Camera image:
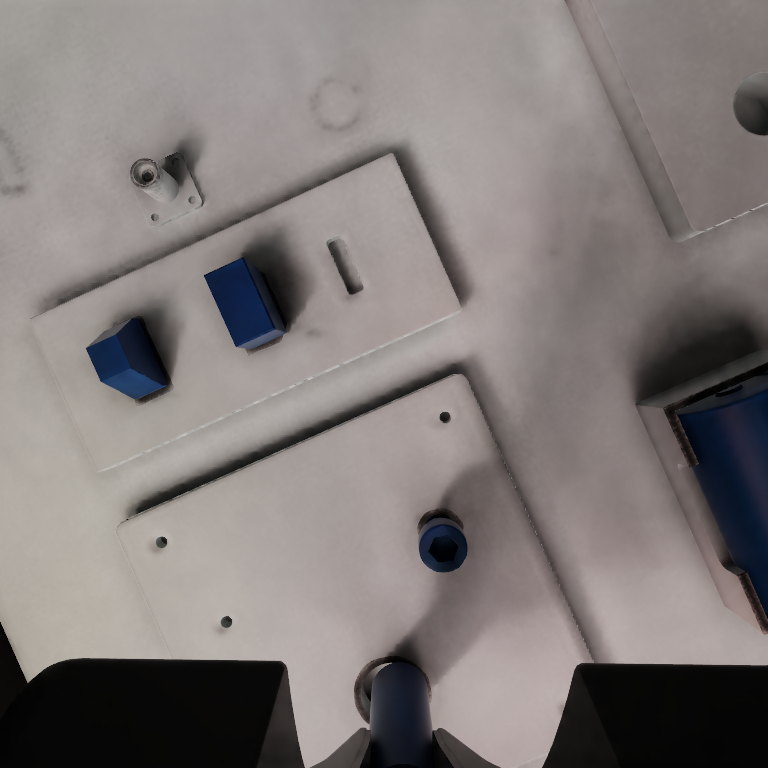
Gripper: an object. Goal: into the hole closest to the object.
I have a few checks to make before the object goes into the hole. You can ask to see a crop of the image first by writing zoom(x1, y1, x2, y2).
zoom(290, 528, 530, 768)
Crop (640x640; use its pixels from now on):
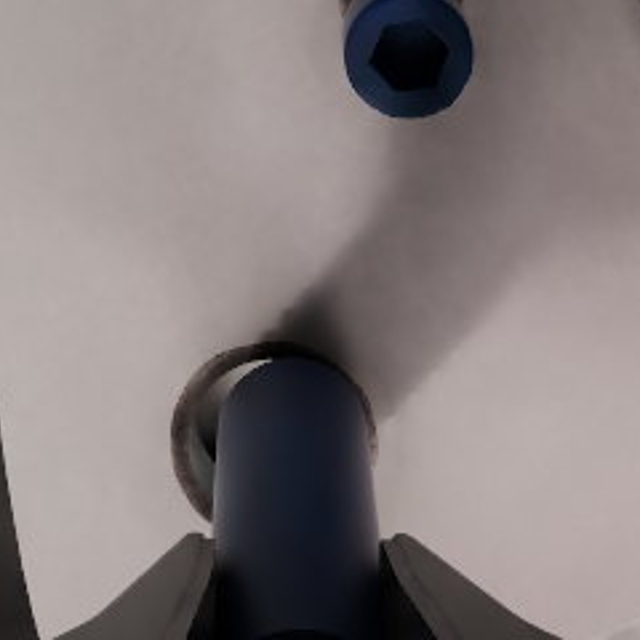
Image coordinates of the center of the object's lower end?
(292, 430)
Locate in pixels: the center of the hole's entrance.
(274, 444)
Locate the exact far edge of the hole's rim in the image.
(274, 529)
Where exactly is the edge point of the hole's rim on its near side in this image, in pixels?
(275, 358)
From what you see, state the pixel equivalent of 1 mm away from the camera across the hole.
9.2
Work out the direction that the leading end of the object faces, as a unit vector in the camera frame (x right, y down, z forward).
[0.01, 0.01, 1.00]
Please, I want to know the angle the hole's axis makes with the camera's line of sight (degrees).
26.9 deg
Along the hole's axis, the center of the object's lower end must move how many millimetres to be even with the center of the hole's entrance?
4 mm
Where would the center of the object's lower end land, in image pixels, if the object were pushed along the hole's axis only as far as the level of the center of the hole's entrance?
(292, 410)
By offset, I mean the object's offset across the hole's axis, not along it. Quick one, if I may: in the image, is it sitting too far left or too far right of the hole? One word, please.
right
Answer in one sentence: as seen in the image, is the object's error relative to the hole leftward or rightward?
Its error is rightward.
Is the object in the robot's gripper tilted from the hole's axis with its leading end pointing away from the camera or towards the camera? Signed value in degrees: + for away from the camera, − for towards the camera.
1.3
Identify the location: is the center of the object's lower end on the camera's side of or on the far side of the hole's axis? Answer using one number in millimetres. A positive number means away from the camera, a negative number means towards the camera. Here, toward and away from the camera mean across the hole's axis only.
-4
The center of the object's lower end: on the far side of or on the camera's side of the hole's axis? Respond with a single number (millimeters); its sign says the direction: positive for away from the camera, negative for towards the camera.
-4
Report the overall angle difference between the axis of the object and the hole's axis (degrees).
1.5 deg
